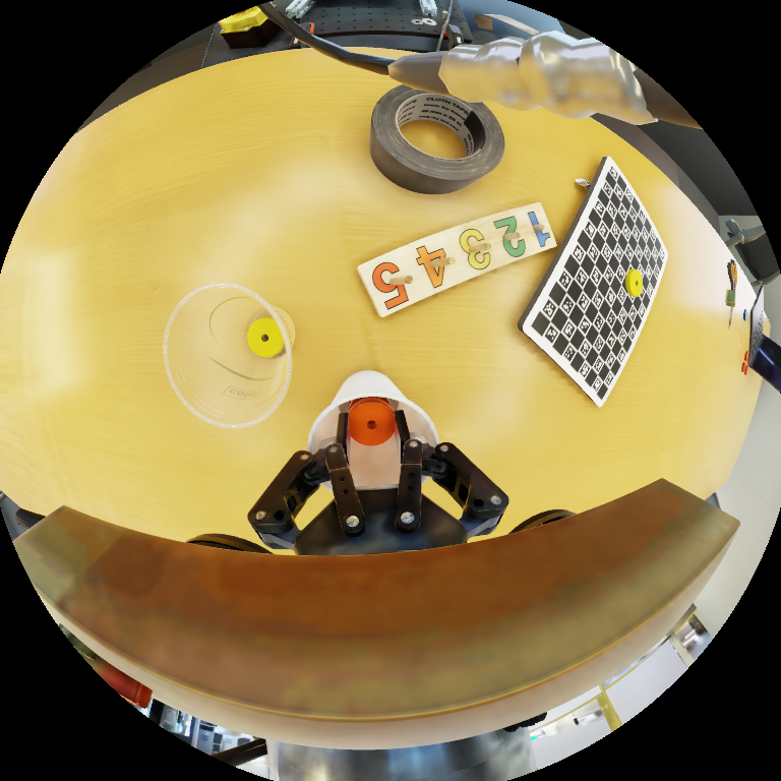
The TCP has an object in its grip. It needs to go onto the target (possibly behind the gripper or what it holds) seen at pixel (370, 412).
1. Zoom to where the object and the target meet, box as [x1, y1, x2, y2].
[300, 350, 420, 470]
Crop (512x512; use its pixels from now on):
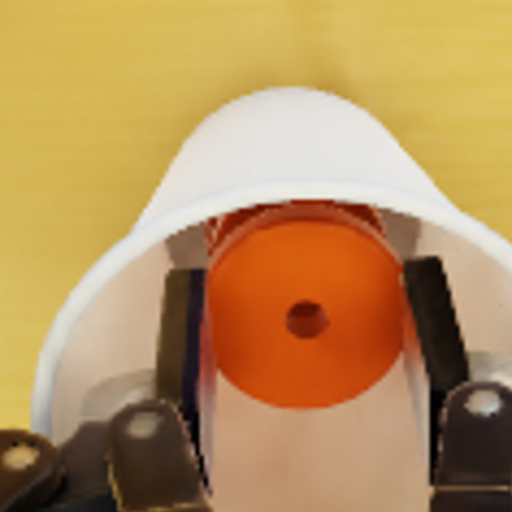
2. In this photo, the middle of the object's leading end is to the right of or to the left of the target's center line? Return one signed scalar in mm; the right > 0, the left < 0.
-0.3
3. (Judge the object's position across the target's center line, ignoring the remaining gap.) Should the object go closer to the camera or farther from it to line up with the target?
Farther
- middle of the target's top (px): (301, 267)
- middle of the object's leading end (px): (303, 299)
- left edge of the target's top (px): (211, 276)
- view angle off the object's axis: 24 degrees
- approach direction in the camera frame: [-0.11, -0.32, 0.94]
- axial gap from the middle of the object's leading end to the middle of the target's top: 31.0 mm
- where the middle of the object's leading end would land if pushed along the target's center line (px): (296, 236)
